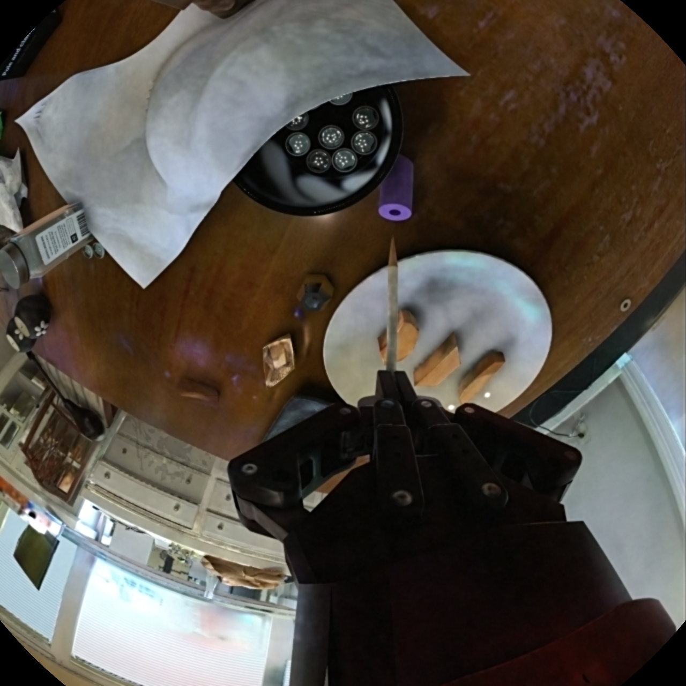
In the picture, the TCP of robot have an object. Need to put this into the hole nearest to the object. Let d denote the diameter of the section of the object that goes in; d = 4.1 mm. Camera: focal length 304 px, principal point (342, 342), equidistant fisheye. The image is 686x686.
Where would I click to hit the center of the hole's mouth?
(394, 212)
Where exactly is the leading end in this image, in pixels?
(392, 234)
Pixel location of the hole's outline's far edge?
(394, 215)
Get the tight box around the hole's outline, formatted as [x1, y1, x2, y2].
[389, 209, 400, 215]
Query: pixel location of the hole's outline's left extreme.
(389, 212)
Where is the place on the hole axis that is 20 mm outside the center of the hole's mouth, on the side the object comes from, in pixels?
(392, 240)
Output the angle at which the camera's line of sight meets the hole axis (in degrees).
59
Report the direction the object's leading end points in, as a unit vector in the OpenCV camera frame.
[0.04, -1.00, 0.05]
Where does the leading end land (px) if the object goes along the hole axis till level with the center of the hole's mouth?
(394, 211)
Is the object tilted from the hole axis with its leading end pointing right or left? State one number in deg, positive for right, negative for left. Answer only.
-5
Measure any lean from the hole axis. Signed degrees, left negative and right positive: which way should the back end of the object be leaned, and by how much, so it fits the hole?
-5°
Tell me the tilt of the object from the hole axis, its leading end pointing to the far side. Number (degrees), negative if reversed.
-3
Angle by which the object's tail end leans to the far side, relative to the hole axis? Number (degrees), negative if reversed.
3
